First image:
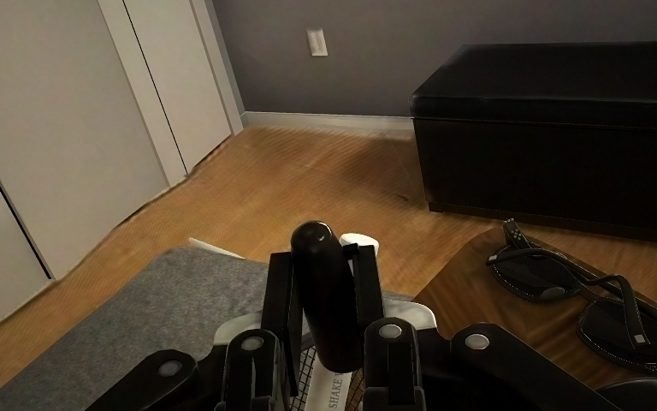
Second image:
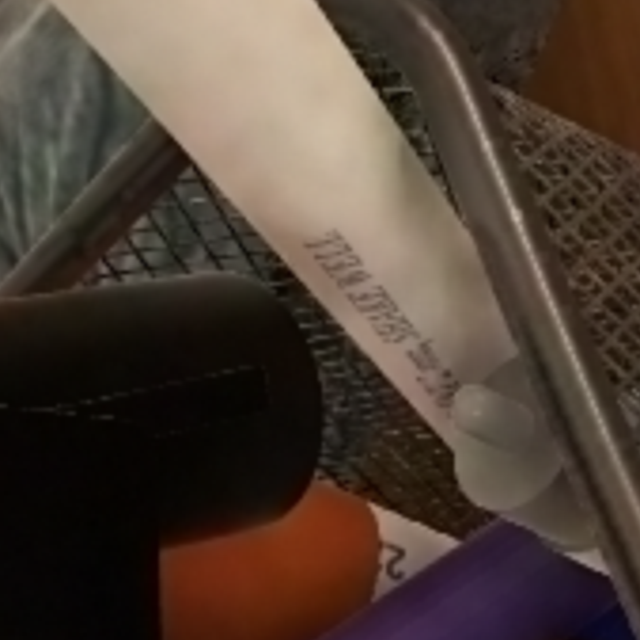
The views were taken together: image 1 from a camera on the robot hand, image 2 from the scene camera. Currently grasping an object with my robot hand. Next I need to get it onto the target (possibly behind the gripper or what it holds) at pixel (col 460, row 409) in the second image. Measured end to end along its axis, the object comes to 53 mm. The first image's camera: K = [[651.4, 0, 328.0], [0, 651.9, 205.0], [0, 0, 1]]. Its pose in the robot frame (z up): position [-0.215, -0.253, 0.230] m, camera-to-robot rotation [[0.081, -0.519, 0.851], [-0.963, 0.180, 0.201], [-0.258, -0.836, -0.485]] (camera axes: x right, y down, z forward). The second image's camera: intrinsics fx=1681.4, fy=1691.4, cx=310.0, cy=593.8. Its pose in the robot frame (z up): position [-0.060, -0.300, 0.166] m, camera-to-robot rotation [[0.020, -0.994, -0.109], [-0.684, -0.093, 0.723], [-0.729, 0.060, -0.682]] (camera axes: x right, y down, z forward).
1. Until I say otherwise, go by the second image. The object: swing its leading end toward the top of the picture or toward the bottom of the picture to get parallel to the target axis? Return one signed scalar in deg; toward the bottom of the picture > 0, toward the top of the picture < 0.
8.3
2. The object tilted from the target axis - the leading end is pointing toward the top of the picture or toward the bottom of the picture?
up
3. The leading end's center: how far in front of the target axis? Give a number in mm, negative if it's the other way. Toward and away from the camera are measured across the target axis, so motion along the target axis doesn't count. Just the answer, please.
0.2
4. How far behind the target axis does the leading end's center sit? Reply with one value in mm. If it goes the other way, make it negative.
-0.2
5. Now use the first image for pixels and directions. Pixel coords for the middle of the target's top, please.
(363, 403)
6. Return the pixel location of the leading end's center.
(346, 349)
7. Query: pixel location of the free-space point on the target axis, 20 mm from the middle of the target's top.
(349, 361)
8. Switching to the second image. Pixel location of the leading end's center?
(231, 402)
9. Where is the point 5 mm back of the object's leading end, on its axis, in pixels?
(179, 411)
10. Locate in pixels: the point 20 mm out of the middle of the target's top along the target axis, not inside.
(280, 405)
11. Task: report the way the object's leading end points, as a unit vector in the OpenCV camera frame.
[0.68, -0.21, 0.70]
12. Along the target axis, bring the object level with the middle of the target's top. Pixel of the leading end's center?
(462, 407)
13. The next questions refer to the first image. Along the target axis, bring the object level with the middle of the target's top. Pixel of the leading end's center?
(364, 402)
